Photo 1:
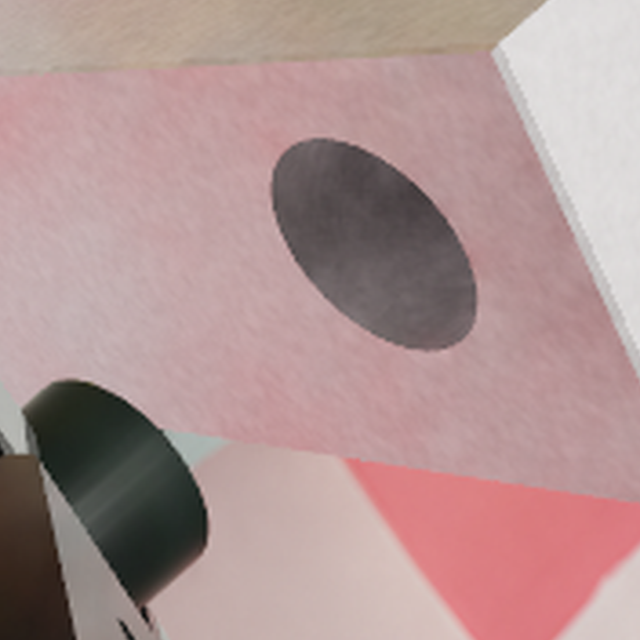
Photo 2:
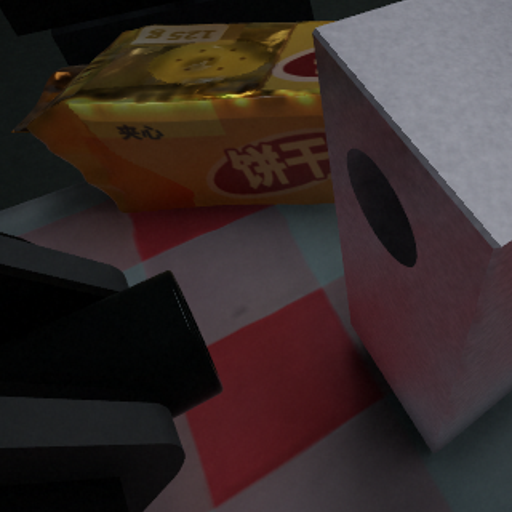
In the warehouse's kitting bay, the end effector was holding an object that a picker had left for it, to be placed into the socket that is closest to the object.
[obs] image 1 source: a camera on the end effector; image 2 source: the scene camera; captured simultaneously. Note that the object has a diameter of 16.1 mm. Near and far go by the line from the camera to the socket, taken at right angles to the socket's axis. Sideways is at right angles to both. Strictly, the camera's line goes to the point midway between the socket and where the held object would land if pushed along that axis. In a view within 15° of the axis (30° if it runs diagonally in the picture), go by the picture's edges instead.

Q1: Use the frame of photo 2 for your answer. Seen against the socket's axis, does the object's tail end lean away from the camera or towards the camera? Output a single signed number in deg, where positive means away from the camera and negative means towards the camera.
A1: -2
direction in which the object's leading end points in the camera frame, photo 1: [0.70, -0.52, 0.48]
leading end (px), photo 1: (122, 471)
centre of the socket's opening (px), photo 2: (380, 208)
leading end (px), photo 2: (197, 329)
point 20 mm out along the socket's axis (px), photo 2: (239, 282)

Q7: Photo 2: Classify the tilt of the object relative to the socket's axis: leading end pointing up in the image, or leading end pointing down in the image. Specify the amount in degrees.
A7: 3 degrees down
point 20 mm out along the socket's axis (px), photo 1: (193, 403)
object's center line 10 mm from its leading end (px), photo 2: (101, 376)
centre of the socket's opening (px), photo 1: (370, 246)
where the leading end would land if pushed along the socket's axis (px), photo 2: (386, 226)
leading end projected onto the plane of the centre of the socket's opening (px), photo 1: (356, 263)

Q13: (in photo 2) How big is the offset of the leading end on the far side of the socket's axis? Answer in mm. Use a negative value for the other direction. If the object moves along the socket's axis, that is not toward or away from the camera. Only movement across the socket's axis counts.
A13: 1.4

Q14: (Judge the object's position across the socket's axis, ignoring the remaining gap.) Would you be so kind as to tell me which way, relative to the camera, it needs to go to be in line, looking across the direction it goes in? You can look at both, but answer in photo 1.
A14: Toward the camera

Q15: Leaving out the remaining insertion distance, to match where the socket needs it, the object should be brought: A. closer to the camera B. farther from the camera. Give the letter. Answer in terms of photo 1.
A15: A
